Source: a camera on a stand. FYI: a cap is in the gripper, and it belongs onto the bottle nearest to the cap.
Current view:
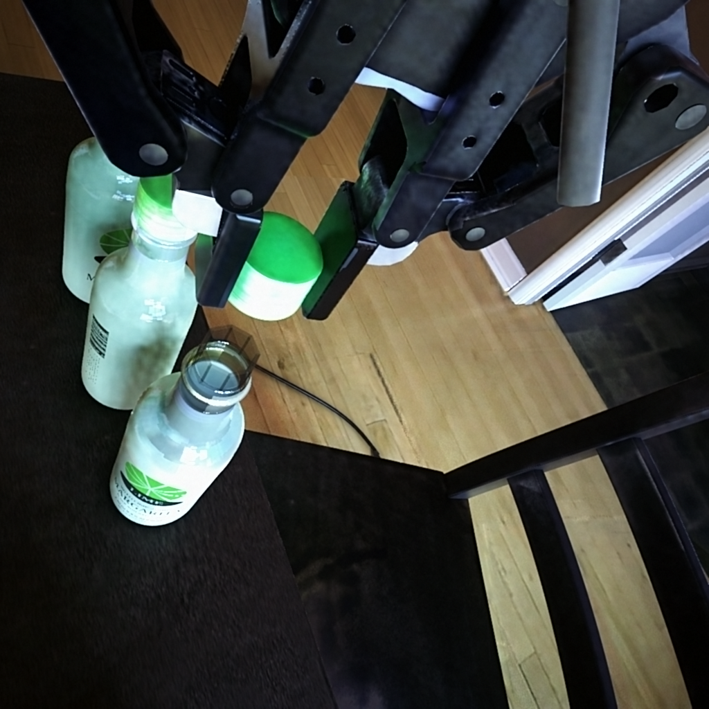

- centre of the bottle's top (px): [230, 349]
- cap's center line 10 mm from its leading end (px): [272, 263]
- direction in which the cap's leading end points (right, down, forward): [-0.45, 0.49, 0.75]
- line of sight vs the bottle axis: 33°
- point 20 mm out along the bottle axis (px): [248, 318]
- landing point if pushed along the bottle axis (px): [232, 338]
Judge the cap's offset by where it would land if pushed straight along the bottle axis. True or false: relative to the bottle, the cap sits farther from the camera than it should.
True
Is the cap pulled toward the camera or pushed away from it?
pushed
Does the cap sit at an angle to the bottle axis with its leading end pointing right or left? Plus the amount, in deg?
0°
